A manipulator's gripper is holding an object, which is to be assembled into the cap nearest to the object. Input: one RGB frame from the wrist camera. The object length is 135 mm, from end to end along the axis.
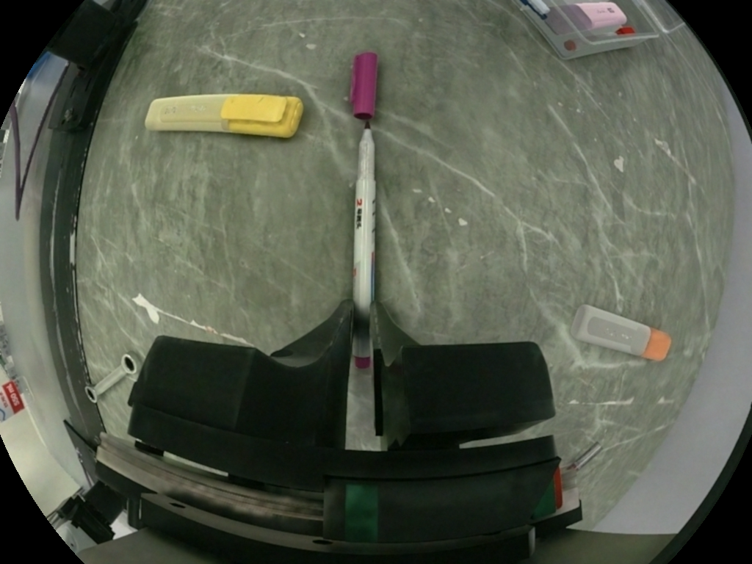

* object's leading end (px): (367, 121)
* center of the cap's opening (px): (363, 116)
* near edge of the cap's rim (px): (363, 112)
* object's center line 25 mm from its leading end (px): (366, 163)
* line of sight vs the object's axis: 64.1°
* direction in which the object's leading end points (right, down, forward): [0.02, -0.99, -0.12]
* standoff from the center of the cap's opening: 1.4 mm
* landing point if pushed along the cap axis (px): (367, 119)
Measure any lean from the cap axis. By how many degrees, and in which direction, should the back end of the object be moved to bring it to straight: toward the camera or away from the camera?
3.8°, away from the camera
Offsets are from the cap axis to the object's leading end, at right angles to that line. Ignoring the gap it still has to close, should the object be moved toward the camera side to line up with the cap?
Yes
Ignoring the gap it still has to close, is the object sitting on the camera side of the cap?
No
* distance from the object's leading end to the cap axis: 5.0 mm
